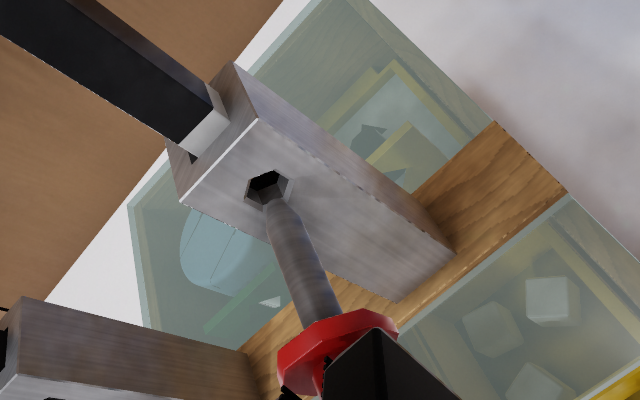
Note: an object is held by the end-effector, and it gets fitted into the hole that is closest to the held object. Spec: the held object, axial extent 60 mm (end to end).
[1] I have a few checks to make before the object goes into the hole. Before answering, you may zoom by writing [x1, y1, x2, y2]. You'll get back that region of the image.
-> [140, 130, 410, 400]
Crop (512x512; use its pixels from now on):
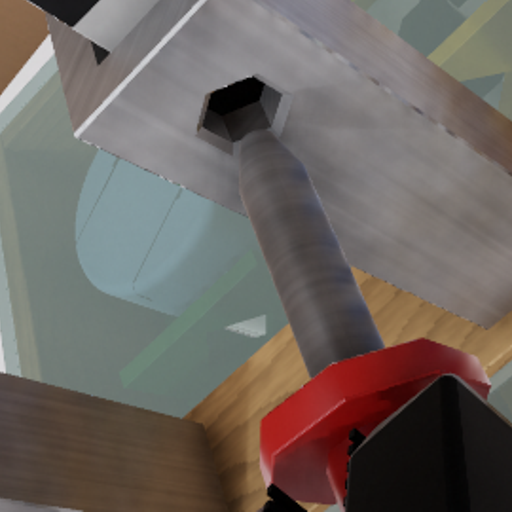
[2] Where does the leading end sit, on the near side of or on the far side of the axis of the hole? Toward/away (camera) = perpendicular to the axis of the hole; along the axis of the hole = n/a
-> near side
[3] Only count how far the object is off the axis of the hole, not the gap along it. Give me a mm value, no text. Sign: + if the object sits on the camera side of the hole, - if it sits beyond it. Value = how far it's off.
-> 2
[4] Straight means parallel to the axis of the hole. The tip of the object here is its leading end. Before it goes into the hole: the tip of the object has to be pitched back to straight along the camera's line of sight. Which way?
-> Away from the lens
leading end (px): (256, 140)
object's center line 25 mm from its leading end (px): (356, 383)
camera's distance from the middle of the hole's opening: 9.4 cm
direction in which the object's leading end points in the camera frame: [-0.34, -0.70, 0.63]
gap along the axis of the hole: 5 mm
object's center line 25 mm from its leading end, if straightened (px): (354, 369)
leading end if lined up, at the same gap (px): (260, 152)
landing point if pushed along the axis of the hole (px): (240, 103)
